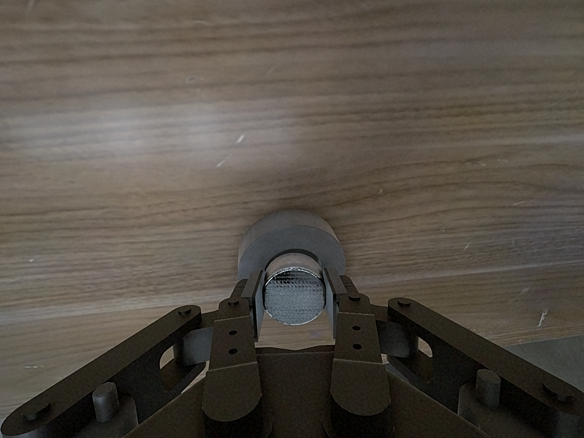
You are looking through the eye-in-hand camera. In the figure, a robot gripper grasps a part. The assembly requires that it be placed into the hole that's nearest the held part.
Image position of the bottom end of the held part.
(293, 280)
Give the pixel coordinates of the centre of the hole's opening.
(293, 272)
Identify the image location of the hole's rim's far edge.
(297, 293)
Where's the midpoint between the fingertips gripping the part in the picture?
(294, 289)
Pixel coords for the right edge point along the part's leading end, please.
(323, 274)
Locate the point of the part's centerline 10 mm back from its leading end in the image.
(294, 289)
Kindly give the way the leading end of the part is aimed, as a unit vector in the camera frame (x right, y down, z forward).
[-0.01, -0.29, 0.96]
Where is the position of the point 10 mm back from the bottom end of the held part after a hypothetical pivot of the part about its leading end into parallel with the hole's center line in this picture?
(296, 292)
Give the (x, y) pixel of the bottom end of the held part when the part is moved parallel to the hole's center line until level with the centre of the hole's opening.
(291, 268)
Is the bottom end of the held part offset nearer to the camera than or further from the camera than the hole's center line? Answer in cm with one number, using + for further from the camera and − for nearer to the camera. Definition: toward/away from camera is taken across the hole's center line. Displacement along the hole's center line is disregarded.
-0.35
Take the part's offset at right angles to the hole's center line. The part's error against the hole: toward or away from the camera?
Toward
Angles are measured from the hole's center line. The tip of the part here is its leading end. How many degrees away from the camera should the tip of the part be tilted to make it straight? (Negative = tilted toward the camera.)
-13°
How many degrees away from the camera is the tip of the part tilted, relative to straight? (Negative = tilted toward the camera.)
13°
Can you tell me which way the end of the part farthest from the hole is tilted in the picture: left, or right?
Left
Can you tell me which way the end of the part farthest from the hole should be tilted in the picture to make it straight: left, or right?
Right
